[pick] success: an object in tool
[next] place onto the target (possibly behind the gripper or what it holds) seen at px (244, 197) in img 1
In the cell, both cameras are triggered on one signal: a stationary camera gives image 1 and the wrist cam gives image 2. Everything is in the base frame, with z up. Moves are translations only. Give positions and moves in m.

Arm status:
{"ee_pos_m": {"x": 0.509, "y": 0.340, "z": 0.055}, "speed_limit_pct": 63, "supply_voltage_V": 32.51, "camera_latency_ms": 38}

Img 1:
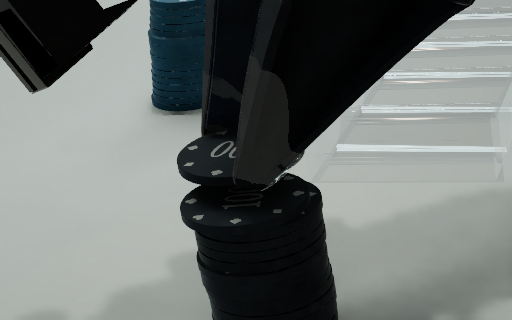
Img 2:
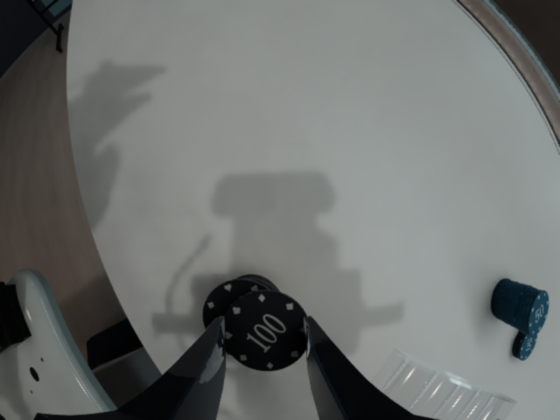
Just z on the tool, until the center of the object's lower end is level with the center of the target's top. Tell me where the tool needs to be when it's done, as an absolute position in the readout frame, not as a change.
{"x": 0.509, "y": 0.340, "z": 0.048}
